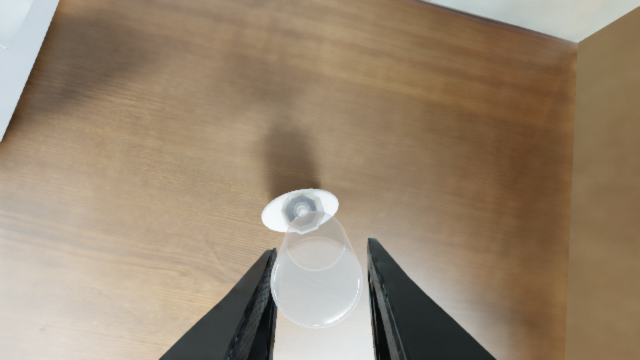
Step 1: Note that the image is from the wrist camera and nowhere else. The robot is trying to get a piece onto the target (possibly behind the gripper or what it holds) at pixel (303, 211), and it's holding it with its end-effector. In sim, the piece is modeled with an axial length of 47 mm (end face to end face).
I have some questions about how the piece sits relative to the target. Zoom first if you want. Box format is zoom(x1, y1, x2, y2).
zoom(210, 120, 400, 310)
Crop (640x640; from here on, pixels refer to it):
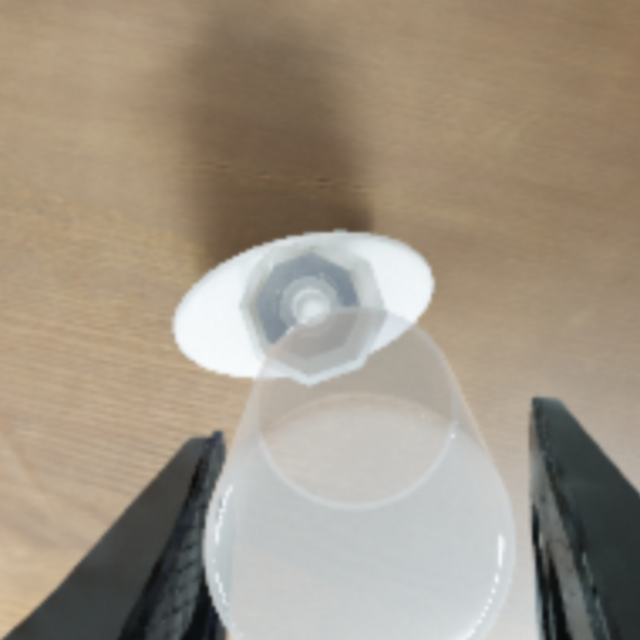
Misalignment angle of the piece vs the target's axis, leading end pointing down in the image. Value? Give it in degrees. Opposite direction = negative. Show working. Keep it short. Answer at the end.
Leading end at x=355, y=408
30 mm back along its center line: x=358, y=484
If it were straight, that would be at x=378, y=447
The difference has a component of 37.4 px down in the image
At about 8.96 px/mm, that's 37.4 / 8.96 = 4.2 mm
Its rear end leans asin(4.2 / 30) = 8° that way, so its leading end points up in the image
=> -8
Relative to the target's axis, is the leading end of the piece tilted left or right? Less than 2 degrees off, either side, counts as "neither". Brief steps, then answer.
Leading end at x=355, y=408
30 mm back along its center line: x=358, y=484
If it were straight, that would be at x=378, y=447
The difference has a component of 20.2 px left
At about 8.64 px/mm, that's 20.2 / 8.64 = 2.3 mm
Its rear end leans asin(2.3 / 30) = 4° that way, so its leading end points right
=> Right
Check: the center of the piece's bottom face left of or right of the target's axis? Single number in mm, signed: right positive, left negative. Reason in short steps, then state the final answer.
Leading end at x=355, y=408, target at x=313, y=309
Gap along the axis ≈ 16.0 mm
Pushed straight on, it lands at x=347, y=394
Its miss has a component of 34.1 px right
Scale that way ≈ 5.74 px/mm
Offset = 34.1 / 5.74 = 5.9 mm
=> 5.9
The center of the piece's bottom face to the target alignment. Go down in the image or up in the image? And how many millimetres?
14.6 mm up
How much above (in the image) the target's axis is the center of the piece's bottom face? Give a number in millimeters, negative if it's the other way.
-14.6
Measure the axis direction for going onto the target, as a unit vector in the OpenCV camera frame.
[-0.11, 0.11, 0.99]
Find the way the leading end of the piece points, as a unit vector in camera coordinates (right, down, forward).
[-0.03, -0.03, 1.00]
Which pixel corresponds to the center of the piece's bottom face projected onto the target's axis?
x=317, y=312
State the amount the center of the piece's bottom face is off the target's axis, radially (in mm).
15.7
